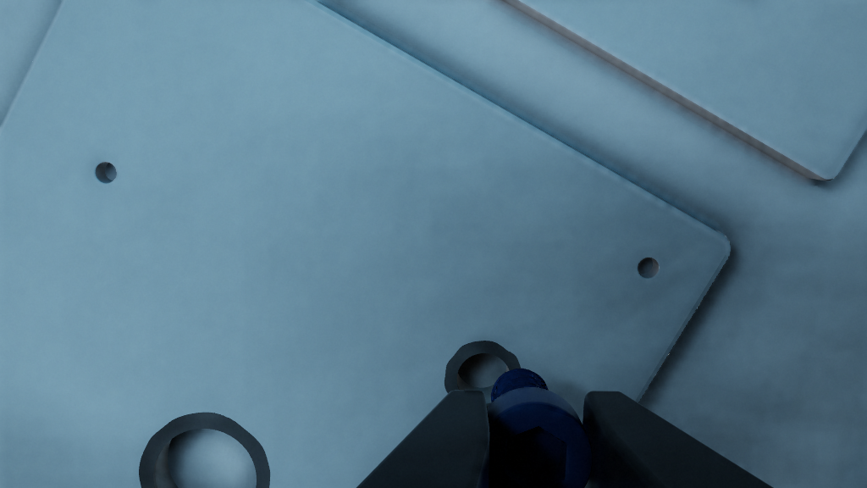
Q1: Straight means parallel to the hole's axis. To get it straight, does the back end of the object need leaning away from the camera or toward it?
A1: Away from the camera
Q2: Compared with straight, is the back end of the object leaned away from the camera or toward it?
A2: Toward the camera
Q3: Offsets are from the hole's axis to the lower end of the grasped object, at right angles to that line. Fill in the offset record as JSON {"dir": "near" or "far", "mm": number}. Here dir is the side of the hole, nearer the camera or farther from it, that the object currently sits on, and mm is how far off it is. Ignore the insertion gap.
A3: {"dir": "near", "mm": 2.2}
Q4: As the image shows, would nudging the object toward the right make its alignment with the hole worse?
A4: Yes
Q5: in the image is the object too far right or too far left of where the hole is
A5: too far right
